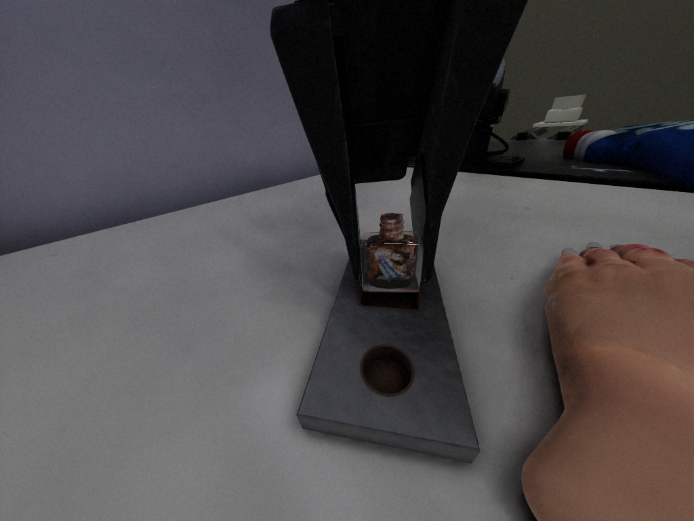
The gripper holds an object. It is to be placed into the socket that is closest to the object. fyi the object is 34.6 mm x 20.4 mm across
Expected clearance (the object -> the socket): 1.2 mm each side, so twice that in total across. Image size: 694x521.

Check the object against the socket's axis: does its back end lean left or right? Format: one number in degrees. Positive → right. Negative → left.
-0.1

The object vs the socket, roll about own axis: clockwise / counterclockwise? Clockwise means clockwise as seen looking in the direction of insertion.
Counterclockwise

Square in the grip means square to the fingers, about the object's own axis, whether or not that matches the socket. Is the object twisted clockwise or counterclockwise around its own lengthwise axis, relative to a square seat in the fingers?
Clockwise

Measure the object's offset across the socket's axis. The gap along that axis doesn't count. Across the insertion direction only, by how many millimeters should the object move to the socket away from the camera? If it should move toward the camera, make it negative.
-1.7 mm

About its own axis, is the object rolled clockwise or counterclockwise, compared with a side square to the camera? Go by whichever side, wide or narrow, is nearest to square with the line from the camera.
Counterclockwise

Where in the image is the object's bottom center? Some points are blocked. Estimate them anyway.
x=389, y=283

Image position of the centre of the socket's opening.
x=389, y=294

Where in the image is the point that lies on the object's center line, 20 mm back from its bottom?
x=390, y=256

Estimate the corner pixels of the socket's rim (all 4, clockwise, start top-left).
x=364, y=282, x=417, y=285, x=420, y=309, x=359, y=305

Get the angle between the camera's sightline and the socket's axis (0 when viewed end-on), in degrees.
47.9

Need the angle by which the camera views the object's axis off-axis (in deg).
52.6

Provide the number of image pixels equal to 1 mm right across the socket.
1.5

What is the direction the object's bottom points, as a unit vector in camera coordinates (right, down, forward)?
[0.08, 0.85, 0.52]

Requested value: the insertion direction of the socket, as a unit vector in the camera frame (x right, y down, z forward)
[0.08, 0.84, 0.54]

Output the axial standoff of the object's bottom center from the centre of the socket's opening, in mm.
8.3

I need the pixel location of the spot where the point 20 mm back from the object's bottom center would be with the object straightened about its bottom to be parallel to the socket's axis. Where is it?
x=390, y=257

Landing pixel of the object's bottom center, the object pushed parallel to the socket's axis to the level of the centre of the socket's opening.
x=389, y=293
